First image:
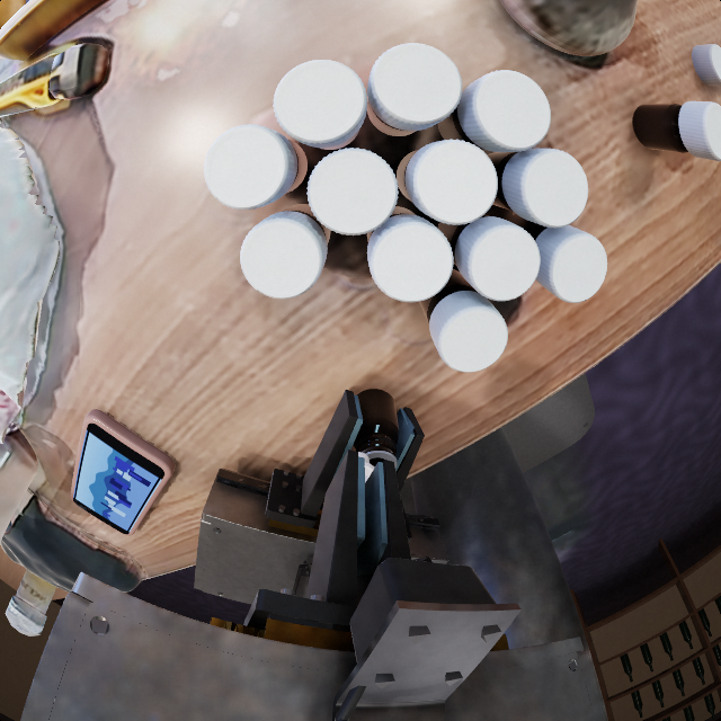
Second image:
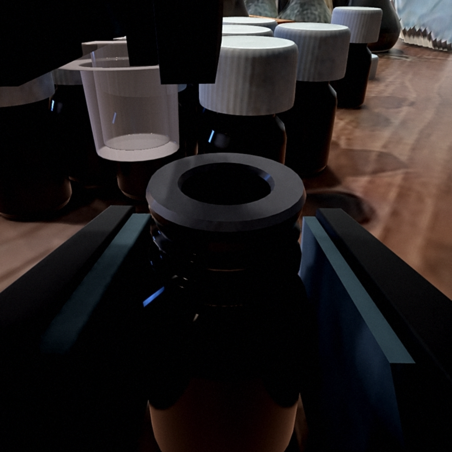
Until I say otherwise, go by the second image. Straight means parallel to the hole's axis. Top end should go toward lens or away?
toward
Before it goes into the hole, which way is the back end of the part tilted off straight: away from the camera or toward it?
The back end is tilted 5° away from the camera.
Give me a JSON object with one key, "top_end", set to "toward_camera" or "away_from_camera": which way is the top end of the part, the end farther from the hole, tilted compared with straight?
{"top_end": "away_from_camera"}
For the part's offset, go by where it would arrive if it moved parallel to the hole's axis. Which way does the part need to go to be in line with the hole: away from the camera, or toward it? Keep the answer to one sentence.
It needs to go toward the camera.
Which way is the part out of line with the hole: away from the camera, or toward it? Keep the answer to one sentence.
It is out of line away from the camera.
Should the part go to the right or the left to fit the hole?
It should go to the right.
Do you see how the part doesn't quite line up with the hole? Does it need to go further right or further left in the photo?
It needs to go further right.
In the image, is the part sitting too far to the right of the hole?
No
